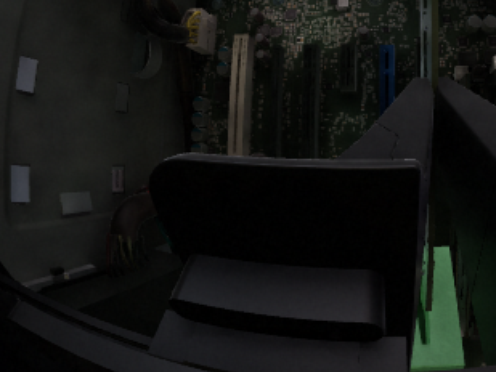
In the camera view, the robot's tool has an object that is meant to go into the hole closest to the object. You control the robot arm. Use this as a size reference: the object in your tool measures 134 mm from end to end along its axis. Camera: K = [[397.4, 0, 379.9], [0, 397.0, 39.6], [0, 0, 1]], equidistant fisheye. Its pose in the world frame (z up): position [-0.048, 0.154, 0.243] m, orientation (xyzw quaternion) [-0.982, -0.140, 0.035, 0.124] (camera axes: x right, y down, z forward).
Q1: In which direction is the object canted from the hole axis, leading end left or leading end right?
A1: right
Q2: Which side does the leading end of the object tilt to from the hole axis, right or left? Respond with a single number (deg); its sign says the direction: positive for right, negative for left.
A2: 2
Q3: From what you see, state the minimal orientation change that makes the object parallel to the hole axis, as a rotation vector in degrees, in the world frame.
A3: [15, 5, 0]
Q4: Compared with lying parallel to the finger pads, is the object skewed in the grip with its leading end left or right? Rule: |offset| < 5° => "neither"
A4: neither
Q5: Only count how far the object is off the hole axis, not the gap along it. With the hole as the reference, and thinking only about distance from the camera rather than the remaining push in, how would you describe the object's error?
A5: Further from the camera than the target
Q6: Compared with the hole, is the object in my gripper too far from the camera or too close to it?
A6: It's too far from the camera.
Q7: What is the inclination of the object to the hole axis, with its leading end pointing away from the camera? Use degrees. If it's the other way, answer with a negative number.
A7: -16
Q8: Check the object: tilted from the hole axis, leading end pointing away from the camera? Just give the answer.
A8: no
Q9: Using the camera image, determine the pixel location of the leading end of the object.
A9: (425, 282)
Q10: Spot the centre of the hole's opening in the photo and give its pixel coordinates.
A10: (423, 306)
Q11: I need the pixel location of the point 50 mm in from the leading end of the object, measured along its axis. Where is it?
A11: (429, 153)
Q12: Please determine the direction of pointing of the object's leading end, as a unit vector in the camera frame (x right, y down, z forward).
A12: [0.02, 1.00, 0.08]
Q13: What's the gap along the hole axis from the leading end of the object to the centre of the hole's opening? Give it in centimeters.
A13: 1.1 cm
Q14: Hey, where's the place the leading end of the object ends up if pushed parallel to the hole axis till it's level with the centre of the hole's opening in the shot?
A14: (423, 298)
